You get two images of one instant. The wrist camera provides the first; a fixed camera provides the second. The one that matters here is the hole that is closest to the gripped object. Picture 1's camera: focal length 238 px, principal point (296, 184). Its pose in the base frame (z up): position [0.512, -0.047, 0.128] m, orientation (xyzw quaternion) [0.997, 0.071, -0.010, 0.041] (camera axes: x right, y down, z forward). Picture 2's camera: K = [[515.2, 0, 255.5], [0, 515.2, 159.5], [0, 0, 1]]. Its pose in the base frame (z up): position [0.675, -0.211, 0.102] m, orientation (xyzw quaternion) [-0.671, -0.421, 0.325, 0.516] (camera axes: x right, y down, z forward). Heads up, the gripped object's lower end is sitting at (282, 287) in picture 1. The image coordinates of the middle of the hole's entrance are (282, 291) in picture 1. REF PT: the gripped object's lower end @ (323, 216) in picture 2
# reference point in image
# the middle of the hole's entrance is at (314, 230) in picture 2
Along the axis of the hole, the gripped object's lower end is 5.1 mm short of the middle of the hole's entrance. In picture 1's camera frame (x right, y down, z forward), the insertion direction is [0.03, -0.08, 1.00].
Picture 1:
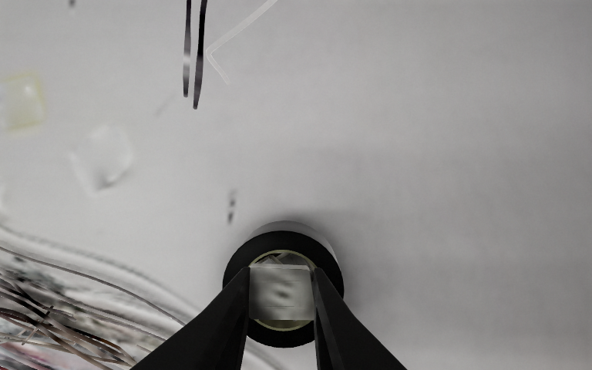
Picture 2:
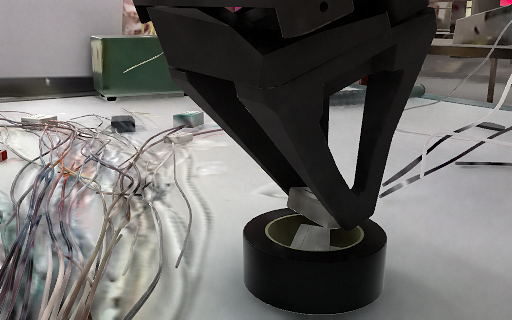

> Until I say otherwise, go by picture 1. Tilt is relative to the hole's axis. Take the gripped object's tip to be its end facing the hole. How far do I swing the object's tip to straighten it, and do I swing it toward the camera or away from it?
12°, toward the camera

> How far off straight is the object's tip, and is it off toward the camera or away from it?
12°, away from the camera

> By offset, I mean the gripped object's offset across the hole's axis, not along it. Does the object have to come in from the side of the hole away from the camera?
No

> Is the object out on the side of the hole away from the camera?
No
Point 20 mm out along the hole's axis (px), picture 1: (278, 318)
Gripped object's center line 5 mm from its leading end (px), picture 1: (282, 290)
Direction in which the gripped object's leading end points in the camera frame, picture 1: [-0.01, 0.13, 0.99]
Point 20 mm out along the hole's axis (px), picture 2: (315, 183)
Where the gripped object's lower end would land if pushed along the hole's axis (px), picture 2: (323, 228)
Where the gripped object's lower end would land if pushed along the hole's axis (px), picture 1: (283, 281)
